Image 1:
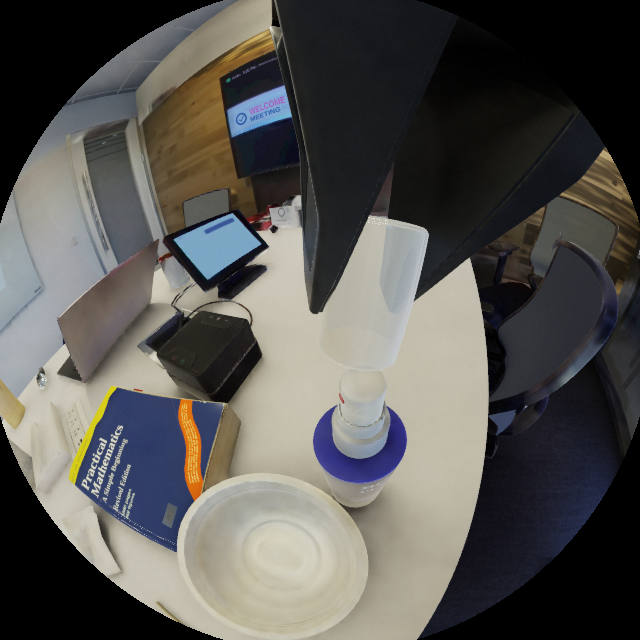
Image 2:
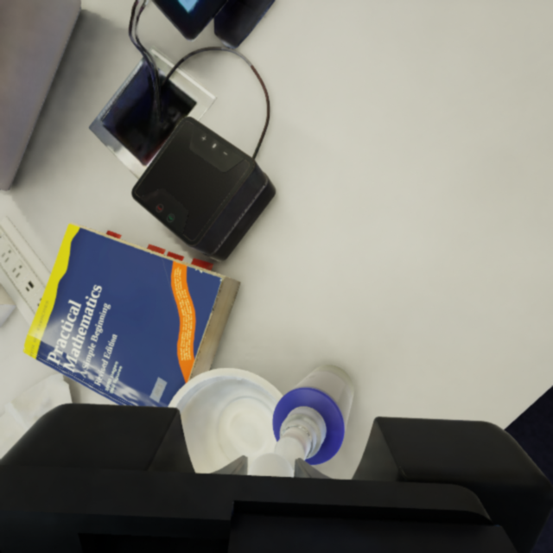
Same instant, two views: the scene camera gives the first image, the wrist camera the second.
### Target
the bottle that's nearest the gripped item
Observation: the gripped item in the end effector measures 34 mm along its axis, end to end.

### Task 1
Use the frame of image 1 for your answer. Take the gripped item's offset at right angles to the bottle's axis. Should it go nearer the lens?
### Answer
No

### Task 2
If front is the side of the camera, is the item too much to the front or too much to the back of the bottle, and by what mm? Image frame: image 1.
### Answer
Too much to the front, 4 mm.

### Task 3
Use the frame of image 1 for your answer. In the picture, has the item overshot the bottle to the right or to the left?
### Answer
It has overshot to the left.

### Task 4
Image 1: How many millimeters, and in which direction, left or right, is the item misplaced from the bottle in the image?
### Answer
2 mm, left

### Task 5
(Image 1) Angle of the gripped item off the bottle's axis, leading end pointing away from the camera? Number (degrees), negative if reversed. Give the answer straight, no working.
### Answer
-13

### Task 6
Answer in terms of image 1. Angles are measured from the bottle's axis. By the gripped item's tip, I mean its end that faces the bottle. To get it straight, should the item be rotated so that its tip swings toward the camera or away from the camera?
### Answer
Away from the camera

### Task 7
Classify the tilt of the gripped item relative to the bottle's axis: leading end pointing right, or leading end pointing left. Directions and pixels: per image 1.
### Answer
Left

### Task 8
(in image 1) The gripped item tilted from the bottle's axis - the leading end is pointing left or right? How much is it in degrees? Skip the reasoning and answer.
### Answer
Left, 11 deg

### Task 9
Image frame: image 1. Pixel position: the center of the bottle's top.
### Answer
[362, 382]

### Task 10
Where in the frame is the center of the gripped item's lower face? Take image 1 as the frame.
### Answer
[358, 346]

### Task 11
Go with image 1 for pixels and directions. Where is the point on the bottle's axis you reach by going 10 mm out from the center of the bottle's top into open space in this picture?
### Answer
[363, 364]

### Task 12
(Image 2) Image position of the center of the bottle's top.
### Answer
[289, 454]

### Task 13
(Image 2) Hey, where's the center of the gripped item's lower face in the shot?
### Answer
[270, 478]

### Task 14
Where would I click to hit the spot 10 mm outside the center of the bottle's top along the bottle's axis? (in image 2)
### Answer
[284, 461]

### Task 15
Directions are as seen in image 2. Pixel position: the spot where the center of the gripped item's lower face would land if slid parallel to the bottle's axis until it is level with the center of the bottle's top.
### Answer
[282, 459]

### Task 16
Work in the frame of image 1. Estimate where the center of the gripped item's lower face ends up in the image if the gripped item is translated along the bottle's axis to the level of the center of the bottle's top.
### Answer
[357, 392]

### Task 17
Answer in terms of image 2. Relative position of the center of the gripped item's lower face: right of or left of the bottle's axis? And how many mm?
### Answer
Left, 4 mm
